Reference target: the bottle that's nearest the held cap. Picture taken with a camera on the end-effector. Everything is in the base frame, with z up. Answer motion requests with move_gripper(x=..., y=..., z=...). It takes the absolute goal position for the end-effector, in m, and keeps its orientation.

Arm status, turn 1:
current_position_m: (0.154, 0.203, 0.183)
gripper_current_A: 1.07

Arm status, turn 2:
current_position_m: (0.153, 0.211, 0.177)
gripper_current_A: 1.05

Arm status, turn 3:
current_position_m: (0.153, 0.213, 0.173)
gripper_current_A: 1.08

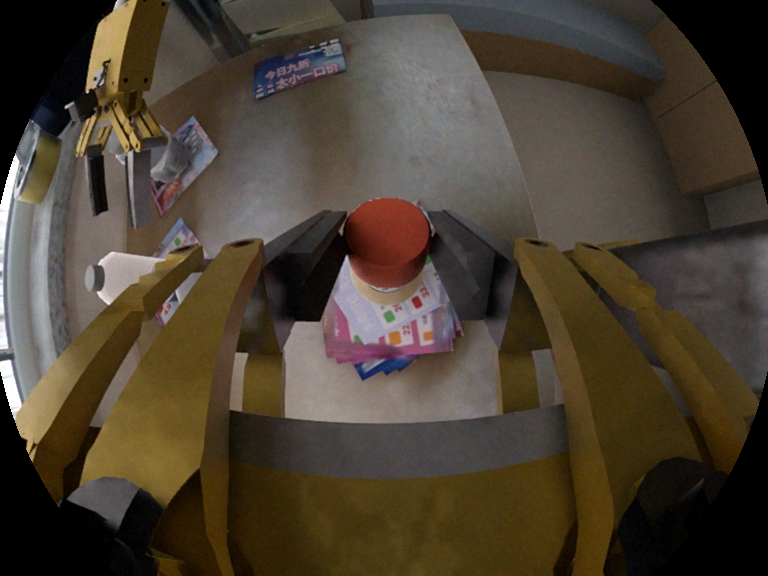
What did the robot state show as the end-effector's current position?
(0.153, 0.213, 0.173)

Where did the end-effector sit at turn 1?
(0.154, 0.203, 0.183)

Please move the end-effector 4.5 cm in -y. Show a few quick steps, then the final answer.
Now at (0.153, 0.213, 0.173)
Move by (0.000, -0.045, 0.000)
x: 0.153 + 0.000 = 0.153
y: 0.213 - 0.045 = 0.168
z: 0.173 + 0.000 = 0.173
Answer: move_gripper(x=0.153, y=0.168, z=0.173)
